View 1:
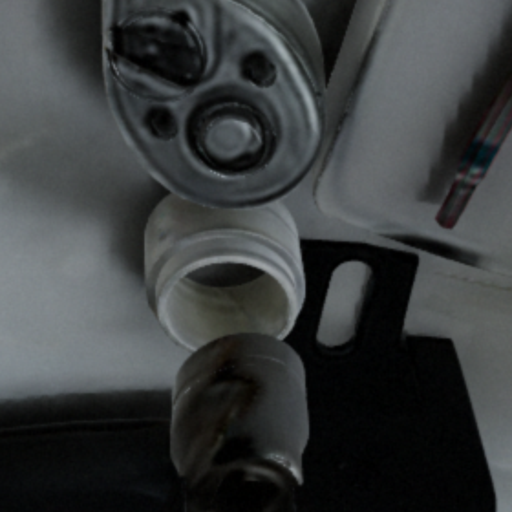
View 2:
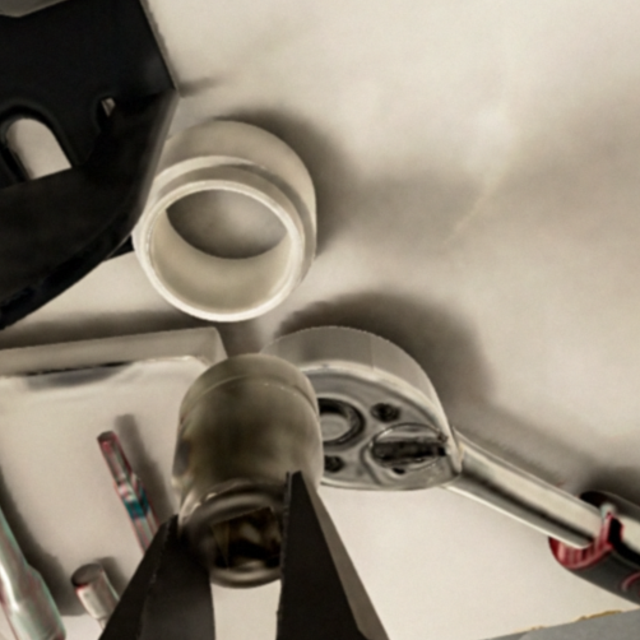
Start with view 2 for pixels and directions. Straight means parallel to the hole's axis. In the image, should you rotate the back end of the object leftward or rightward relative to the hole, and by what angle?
Leftward, 4°
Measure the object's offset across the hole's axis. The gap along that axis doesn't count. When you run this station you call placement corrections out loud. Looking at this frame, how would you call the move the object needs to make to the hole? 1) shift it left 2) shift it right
1
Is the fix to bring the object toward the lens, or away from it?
Toward the lens, 7 mm.
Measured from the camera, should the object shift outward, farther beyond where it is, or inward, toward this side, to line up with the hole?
Inward
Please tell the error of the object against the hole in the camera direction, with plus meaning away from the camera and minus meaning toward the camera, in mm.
+7 mm
